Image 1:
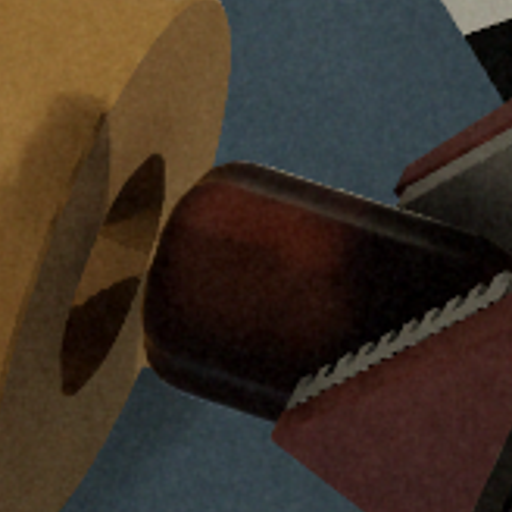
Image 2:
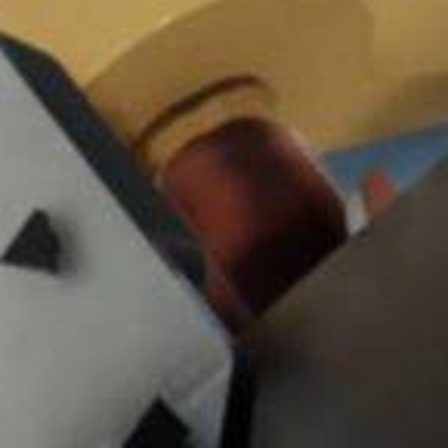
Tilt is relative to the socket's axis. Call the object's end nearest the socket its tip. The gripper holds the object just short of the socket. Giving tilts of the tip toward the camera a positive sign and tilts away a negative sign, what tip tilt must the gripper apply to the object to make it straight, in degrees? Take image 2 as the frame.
+4.3°
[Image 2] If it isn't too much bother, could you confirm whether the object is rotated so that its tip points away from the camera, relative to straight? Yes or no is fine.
Yes
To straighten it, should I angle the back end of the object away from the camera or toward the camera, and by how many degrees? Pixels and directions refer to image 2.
Away from the camera, 4.3 degrees
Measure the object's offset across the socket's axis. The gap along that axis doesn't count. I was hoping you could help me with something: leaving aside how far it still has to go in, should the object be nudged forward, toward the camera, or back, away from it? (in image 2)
back
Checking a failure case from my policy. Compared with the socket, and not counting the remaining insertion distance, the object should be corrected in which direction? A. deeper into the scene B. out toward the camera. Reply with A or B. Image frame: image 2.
A
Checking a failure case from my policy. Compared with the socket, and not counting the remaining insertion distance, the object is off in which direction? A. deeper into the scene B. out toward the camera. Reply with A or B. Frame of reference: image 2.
B
